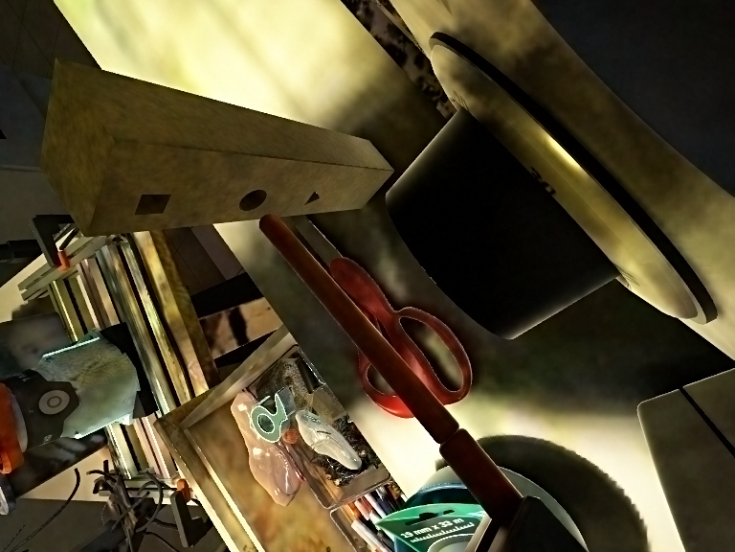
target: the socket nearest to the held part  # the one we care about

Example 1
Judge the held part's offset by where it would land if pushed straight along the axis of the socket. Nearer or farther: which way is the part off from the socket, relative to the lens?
Farther

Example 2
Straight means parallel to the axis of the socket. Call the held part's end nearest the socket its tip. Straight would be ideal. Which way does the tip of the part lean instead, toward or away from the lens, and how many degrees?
Away from the lens, 14°

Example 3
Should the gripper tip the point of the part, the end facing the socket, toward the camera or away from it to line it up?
Toward the camera
